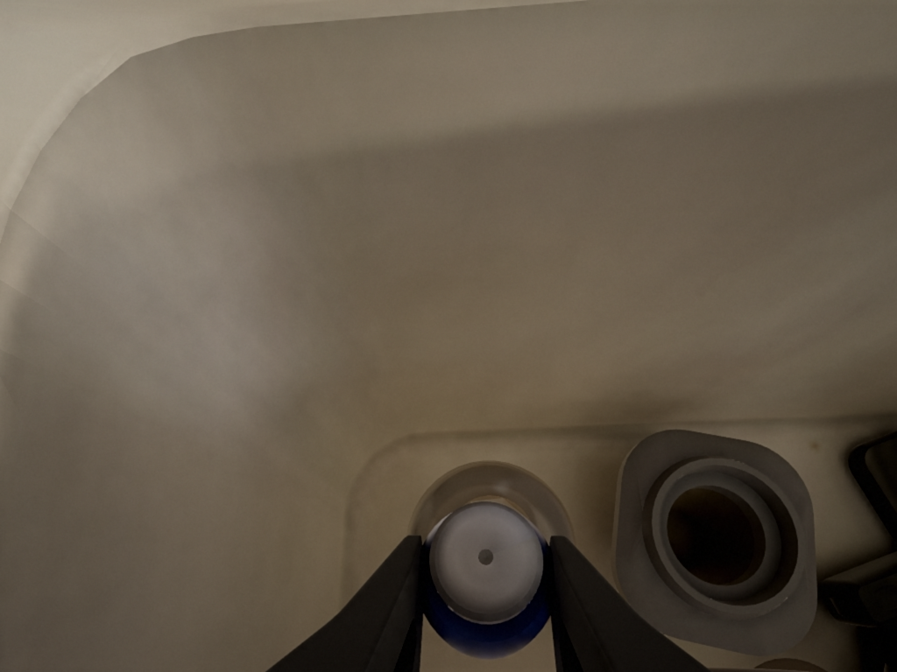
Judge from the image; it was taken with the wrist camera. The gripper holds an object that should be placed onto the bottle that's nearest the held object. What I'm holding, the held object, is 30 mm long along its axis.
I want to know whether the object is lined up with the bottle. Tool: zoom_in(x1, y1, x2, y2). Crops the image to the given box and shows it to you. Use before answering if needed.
zoom_in(380, 362, 690, 672)
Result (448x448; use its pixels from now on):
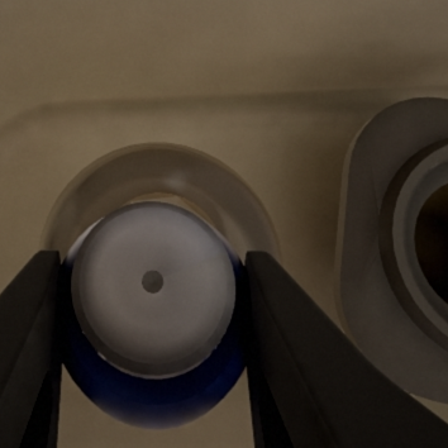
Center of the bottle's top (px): [161, 257]
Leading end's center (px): [153, 322]
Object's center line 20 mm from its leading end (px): [152, 297]
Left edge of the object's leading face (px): [61, 322]
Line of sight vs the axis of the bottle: 2°
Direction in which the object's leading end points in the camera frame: [0.06, 0.53, 0.84]
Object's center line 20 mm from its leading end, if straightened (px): [153, 328]
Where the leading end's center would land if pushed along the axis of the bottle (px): [153, 318]

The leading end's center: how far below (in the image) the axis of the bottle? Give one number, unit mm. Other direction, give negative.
+9.8

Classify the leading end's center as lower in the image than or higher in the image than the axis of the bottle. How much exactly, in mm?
9.8 mm lower

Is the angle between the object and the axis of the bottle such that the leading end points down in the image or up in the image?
Down

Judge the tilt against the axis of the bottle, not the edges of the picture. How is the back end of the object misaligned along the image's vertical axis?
Tilted up

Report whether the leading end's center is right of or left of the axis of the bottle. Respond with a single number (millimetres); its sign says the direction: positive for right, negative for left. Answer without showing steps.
-1.7

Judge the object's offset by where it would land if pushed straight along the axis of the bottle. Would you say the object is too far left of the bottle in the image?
Yes
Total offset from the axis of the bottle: 9.9 mm
